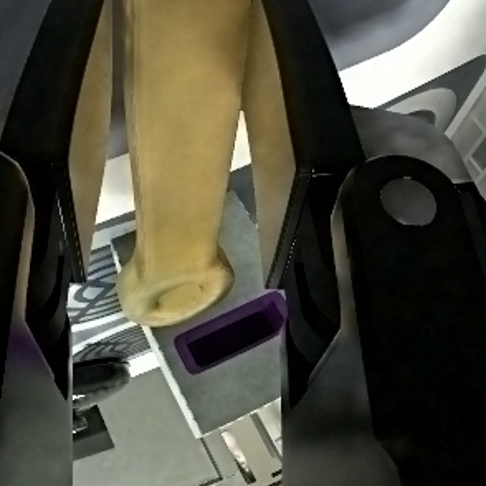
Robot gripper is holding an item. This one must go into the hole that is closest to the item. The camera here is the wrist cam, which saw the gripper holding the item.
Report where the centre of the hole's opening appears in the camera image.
(235, 331)
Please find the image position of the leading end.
(174, 310)
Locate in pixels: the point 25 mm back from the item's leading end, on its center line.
(176, 261)
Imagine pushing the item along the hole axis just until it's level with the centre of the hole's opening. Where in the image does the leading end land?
(173, 327)
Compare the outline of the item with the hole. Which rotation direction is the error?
Clockwise
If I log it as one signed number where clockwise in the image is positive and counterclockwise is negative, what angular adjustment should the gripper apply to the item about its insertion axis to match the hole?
-7°
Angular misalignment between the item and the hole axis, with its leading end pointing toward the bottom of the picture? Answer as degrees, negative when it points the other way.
14
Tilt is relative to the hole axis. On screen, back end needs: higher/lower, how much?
Lower, 14°
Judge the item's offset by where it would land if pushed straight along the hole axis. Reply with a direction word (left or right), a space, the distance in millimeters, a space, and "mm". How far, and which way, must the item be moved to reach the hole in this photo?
right 19.4 mm
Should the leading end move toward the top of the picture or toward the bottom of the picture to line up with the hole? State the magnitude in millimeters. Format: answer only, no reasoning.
Down, 1.8 mm
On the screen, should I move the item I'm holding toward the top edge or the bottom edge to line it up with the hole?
bottom
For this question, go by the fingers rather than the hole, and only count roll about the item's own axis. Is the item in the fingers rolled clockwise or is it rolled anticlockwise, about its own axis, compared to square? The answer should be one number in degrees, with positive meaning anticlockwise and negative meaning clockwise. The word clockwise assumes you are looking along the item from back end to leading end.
18
